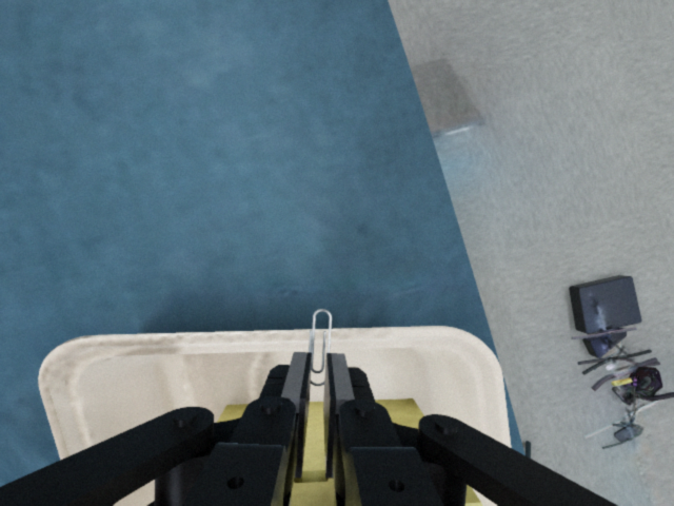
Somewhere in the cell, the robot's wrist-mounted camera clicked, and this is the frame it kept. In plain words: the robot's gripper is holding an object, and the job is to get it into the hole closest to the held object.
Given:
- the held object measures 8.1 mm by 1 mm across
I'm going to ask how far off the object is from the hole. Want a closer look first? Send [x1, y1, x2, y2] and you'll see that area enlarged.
[170, 270, 400, 500]
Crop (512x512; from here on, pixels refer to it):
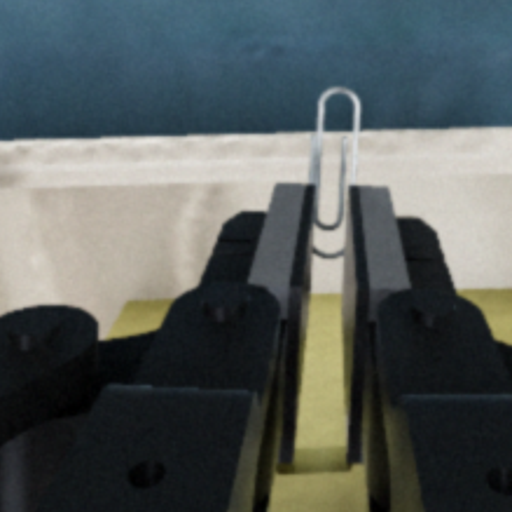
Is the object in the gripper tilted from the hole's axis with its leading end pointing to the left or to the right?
Left
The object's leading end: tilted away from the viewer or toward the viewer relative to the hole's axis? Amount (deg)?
Away, 7°
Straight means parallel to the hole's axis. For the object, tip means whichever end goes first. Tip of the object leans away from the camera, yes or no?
Yes
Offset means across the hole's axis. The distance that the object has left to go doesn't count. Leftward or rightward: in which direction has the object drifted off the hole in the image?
Rightward
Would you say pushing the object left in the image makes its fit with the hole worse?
No
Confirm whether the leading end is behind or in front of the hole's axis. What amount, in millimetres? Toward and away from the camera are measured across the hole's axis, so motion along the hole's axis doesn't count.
In front, 0.5 mm
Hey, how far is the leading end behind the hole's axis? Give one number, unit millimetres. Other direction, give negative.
-0.5
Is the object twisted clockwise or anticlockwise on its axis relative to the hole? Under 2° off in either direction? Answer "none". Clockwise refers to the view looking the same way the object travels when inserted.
Clockwise
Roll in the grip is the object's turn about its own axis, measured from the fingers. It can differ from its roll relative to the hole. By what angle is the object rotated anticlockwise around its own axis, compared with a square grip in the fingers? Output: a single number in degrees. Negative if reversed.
-5
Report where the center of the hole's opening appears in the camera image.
(314, 460)
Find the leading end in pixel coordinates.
(327, 258)
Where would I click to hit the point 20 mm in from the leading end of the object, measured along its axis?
(334, 145)
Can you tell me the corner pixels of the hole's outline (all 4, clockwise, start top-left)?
(275, 449), (352, 445), (354, 471), (273, 475)
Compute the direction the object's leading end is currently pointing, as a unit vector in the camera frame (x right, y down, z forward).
[-0.06, 0.99, 0.13]
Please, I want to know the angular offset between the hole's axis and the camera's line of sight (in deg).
56°
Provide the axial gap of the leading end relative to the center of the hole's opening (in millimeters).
34.5 mm
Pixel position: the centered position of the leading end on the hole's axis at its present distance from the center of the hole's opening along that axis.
(312, 258)
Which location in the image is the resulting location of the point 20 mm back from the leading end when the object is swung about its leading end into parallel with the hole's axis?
(327, 140)
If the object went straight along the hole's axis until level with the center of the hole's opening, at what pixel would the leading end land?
(329, 461)
